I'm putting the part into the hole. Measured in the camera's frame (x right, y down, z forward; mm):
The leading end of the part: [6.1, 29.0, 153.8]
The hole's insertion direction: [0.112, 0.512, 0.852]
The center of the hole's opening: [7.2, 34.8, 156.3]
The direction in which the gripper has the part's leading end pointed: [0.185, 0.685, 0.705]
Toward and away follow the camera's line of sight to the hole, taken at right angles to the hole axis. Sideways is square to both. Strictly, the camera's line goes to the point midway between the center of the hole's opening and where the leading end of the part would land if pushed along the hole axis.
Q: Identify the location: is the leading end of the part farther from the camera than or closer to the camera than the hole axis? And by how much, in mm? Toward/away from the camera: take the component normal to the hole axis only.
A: farther, 3.6 mm
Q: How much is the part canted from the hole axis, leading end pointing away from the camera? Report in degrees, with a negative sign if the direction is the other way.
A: -13.5
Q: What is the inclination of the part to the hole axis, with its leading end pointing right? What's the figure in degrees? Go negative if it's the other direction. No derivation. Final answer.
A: 1.9
